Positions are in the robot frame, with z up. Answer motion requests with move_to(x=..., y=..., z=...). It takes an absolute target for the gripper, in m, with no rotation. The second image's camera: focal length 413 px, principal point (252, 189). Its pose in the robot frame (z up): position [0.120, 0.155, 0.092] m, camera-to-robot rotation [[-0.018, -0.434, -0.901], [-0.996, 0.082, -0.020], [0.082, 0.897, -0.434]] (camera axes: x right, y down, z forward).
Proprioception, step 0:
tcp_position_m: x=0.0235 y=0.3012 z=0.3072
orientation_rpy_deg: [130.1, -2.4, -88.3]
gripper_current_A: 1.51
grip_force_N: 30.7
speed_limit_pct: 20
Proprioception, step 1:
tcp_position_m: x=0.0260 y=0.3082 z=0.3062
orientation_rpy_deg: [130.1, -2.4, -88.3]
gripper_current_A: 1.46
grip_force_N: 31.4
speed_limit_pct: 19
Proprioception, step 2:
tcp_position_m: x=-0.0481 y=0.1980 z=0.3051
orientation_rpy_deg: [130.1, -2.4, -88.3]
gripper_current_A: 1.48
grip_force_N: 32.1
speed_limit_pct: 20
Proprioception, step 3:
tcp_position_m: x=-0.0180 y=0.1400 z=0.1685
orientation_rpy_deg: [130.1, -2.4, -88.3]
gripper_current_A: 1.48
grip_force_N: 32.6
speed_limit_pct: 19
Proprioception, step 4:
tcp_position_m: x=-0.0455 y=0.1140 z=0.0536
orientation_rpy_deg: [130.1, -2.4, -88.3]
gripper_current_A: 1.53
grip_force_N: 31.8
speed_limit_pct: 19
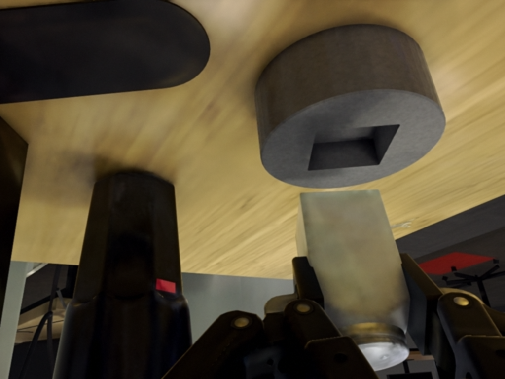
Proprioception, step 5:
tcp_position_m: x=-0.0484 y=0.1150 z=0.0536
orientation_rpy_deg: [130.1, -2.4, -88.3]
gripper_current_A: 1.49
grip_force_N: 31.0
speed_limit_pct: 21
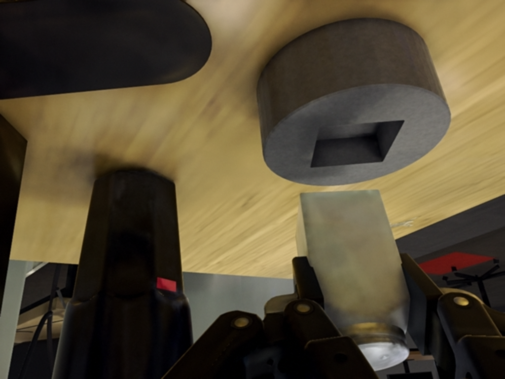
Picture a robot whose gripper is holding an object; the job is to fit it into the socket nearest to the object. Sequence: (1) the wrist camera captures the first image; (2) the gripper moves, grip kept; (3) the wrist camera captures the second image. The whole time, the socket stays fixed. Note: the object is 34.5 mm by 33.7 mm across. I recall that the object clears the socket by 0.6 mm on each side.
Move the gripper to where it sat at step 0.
move_to(x=0.0235, y=0.3012, z=0.3072)
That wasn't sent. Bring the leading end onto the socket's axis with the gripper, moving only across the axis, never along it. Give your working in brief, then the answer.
Now at x=-0.0484 y=0.1150 z=0.0536
Move by x=0.0176 y=-0.0101 z=0.0000
x: -0.0484 + 0.0176 = -0.0308
y: 0.1150 - 0.0101 = 0.1049
z: 0.0536 + 0.0000 = 0.0536
Answer: move_to(x=-0.0308, y=0.1049, z=0.0536)
